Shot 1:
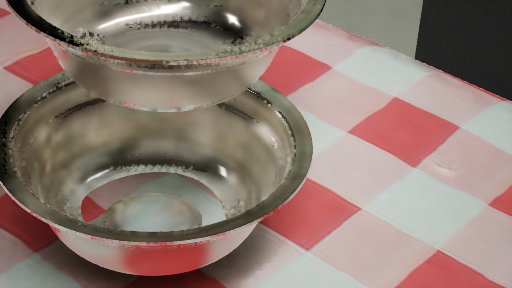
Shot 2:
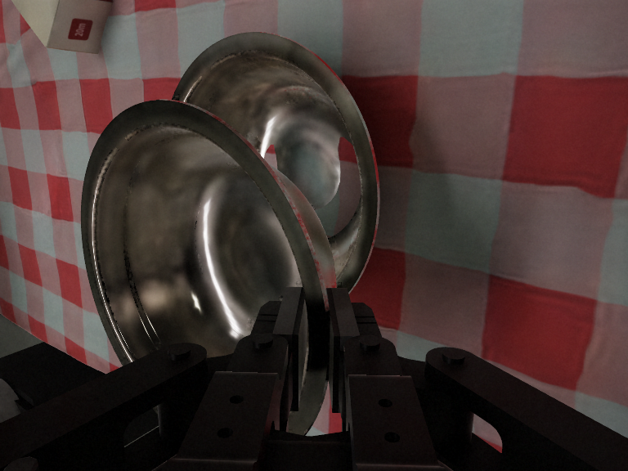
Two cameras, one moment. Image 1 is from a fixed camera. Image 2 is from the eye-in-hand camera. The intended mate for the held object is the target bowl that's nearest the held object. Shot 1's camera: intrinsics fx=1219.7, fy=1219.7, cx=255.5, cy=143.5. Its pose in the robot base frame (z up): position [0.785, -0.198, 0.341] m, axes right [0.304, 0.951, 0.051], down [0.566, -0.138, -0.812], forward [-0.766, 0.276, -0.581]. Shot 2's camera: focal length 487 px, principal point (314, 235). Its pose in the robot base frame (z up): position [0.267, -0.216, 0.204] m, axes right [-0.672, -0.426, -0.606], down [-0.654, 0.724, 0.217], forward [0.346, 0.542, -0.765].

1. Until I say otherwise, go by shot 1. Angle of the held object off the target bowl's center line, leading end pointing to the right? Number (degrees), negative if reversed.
-1
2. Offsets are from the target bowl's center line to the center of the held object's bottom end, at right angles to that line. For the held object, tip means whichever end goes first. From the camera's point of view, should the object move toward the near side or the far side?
Toward the near side.
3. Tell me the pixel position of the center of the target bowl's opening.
(151, 139)
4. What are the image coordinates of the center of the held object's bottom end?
(163, 67)
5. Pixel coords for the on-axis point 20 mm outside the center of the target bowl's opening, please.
(151, 99)
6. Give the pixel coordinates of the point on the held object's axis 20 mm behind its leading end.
(164, 27)
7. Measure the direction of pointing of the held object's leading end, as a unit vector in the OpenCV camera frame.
[-0.06, 0.82, 0.58]
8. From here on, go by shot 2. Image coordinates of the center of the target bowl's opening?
(252, 186)
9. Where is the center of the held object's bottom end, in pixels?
(262, 259)
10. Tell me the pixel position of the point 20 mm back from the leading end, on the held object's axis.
(228, 272)
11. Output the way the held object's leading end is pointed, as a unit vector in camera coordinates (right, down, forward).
[0.61, -0.23, 0.76]
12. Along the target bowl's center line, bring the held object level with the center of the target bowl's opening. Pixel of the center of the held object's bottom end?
(285, 251)
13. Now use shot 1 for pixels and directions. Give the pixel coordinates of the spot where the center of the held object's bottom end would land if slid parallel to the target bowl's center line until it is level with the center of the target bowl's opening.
(163, 95)
